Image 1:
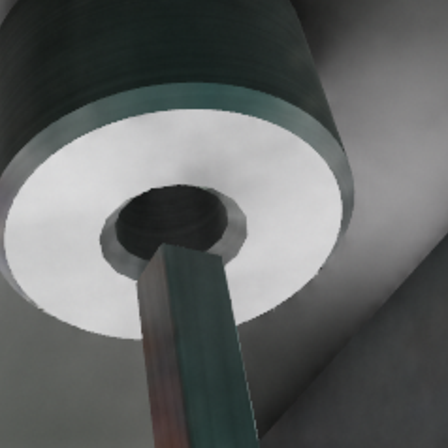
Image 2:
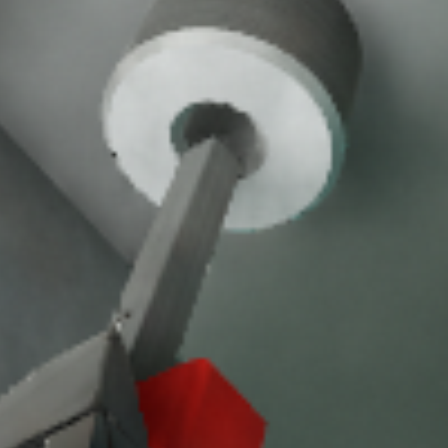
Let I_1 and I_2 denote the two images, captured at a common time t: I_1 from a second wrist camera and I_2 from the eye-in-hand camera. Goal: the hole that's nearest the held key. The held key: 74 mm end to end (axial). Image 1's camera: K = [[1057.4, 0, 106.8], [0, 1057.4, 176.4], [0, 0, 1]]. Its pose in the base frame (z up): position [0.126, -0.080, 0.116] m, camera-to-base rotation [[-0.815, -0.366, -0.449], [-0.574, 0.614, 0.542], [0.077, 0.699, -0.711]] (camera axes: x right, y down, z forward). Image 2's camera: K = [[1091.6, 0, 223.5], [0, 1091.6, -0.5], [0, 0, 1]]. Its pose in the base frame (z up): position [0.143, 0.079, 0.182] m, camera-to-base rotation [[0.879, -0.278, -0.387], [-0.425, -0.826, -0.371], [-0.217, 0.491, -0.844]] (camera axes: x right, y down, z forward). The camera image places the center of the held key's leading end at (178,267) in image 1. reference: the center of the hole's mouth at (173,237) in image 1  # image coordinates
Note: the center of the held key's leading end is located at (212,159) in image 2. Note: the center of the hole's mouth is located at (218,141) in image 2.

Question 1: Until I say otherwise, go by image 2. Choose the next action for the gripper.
It's lined up and straight, so slide it straight in.
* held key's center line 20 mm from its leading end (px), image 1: (202,418)
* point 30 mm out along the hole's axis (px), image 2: (174,260)
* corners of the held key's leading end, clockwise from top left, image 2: (181,152), (216,133), (244,167), (209,185)
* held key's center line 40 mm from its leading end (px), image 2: (146,331)
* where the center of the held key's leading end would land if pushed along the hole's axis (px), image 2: (219,142)
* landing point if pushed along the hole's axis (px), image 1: (173,235)
